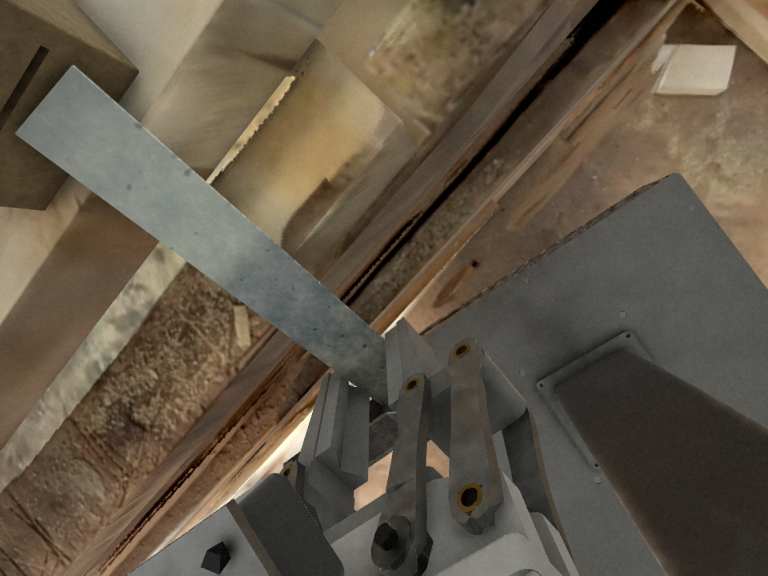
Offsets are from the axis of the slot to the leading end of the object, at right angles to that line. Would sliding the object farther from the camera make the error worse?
Yes
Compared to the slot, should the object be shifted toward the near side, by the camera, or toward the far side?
Toward the near side, 3.0 mm.
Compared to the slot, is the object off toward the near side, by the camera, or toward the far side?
Toward the far side, 3.0 mm.
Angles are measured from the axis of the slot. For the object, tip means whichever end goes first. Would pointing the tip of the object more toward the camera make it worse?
Yes
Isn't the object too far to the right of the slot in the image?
Yes
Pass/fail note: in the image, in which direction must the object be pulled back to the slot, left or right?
Left
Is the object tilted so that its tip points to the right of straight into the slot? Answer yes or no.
no
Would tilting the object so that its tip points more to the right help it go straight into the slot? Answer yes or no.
yes
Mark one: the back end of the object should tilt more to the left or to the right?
left
